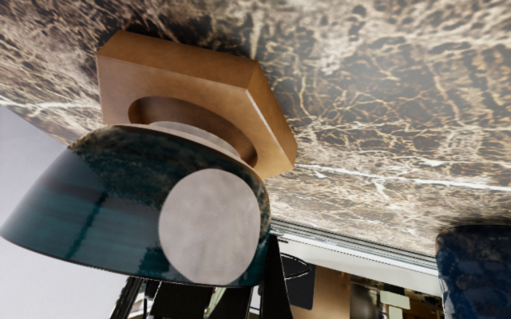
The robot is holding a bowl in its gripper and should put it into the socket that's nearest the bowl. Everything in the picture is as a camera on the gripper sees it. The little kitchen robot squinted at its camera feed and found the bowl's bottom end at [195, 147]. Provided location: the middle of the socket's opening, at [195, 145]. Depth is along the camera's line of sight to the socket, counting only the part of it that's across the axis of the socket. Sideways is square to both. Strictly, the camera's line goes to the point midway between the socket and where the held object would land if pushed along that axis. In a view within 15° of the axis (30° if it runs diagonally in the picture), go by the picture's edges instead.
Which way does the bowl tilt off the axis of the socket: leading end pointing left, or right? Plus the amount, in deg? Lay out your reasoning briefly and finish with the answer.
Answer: Leading end at [195, 147]
50 mm back along its center line: [165, 229]
If it were straight, that would be at [159, 227]
The difference has a component of 5.9 px right
At about 1.98 px/mm, that's 5.9 / 1.98 = 3.0 mm
Its rear end leans asin(3.0 / 50) = 3° that way, so its leading end points left
Answer: left, 3 deg
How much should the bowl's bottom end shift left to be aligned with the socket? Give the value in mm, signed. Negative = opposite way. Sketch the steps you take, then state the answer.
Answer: Leading end at [195, 147], socket at [195, 145]
Gap along the axis ≈ 3.9 mm
Pushed straight in, it lands at [197, 142]
Its miss has a component of 1.3 px right
Scale that way ≈ 1.61 px/mm
Offset = 1.3 / 1.61 = 0.8 mm
Answer: 0.8
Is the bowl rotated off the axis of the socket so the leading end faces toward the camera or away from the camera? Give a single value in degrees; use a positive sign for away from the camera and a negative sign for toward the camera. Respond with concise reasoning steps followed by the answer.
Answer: If it were straight, the bowl would be seen about 65° from end-on
It's seen about 70° from end-on
Its rear end leans 70 - 65 = 5° away from the camera, so its leading end points toward the camera
Answer: -5
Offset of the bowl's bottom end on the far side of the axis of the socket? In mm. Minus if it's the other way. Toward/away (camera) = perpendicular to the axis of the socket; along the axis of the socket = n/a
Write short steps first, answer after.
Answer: Leading end at [195, 147], socket at [195, 145]
Gap along the axis ≈ 3.9 mm
Pushed straight in, it lands at [197, 142]
Its miss has a component of 3.3 px toward the camera
Scale that way ≈ 0.68 px/mm
Offset = 3.3 / 0.68 = 4.9 mm
Answer: -4.9
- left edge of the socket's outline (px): [128, 116]
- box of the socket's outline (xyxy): [128, 96, 257, 174]
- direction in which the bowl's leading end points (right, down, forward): [0.22, -0.90, 0.37]
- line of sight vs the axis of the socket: 64 deg
